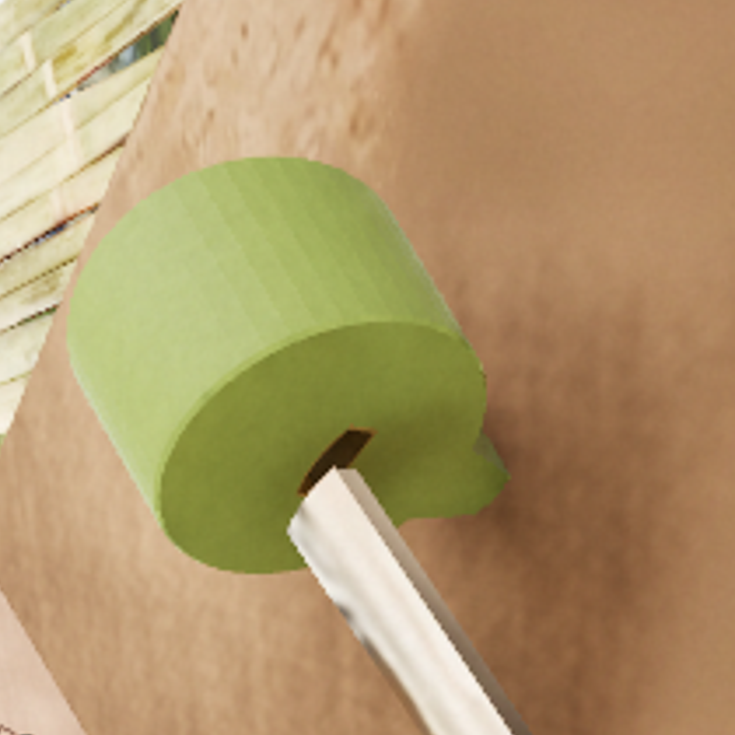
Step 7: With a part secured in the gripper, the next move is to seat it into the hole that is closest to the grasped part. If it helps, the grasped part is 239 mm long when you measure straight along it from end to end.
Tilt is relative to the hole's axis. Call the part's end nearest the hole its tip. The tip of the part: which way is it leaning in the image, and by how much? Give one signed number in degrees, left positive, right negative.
3°
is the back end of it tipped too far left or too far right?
right
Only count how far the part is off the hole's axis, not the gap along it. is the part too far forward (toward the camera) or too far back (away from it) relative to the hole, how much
too far forward, 4 mm
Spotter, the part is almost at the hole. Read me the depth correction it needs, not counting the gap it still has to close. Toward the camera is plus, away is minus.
-4 mm
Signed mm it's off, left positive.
5 mm
